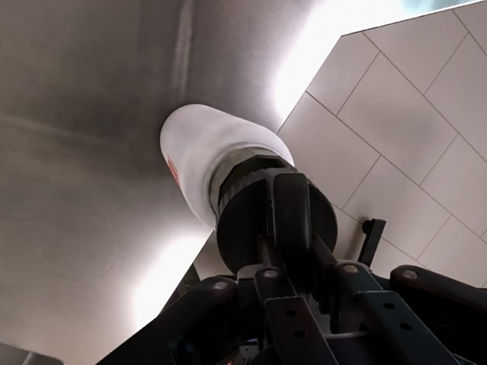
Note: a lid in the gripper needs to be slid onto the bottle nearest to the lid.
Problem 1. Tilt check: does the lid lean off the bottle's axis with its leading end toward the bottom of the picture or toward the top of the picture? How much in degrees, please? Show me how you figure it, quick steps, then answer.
Leading end at x=271, y=223
50 mm back along its center line: x=287, y=259
If it were straight, that would be at x=311, y=262
The difference has a component of 4.7 px toward the top of the picture
At about 1.83 px/mm, that's 4.7 / 1.83 = 2.6 mm
Its rear end leans asin(2.6 / 50) = 3° that way, so its leading end points toward the bottom of the picture
Answer: down, 3°
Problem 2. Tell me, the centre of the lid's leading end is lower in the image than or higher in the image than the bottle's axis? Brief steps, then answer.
Leading end at x=271, y=223, bottle at x=261, y=200
Gap along the axis ≈ 25.7 mm
Pushed straight on, it lands at x=257, y=208
Its miss has a component of 8.4 px toward the bottom of the picture
Scale that way ≈ 1.39 px/mm
Offset = 8.4 / 1.39 = 6.0 mm
Answer: lower
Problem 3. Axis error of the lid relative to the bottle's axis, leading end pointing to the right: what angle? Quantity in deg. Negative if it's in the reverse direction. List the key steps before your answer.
Leading end at x=271, y=223
50 mm back along its center line: x=287, y=259
If it were straight, that would be at x=311, y=262
The difference has a component of 22.5 px to the left
At about 1.91 px/mm, that's 22.5 / 1.91 = 11.8 mm
Its rear end leans asin(11.8 / 50) = 14° that way, so its leading end points to the right
Answer: 14
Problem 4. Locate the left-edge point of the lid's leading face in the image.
x=215, y=225
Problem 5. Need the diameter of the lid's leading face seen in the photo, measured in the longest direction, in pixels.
113 px
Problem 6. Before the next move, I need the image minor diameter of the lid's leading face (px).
104 px
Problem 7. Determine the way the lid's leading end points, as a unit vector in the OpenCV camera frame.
[-0.05, -0.32, 0.95]
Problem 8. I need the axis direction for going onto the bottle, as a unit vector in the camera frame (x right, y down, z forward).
[-0.29, -0.35, 0.89]
